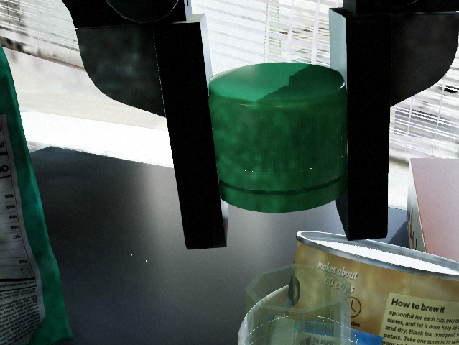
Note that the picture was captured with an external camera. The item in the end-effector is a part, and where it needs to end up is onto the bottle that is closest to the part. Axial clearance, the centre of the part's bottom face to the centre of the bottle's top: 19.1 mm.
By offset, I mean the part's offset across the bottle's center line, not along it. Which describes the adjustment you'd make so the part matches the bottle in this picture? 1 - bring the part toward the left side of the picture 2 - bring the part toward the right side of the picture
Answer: 2
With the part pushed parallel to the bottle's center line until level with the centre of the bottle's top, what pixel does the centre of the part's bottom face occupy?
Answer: (287, 274)
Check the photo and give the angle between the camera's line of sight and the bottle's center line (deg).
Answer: 62.1°
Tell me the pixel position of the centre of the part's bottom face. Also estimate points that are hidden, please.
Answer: (282, 183)
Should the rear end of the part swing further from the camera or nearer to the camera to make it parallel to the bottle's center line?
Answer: further
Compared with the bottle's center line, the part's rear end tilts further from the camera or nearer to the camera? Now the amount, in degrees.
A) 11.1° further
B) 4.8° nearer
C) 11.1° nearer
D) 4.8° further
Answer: B
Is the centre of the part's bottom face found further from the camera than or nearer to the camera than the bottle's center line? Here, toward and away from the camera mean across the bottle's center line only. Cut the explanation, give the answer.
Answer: further
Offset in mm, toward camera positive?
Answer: -5 mm
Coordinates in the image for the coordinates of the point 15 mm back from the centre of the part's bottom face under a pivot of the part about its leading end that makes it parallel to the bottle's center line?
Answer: (278, 98)
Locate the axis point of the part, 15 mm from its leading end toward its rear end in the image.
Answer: (277, 100)
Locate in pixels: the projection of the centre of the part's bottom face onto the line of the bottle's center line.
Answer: (294, 192)
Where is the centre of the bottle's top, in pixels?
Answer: (298, 286)
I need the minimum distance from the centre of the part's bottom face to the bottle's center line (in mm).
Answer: 6 mm
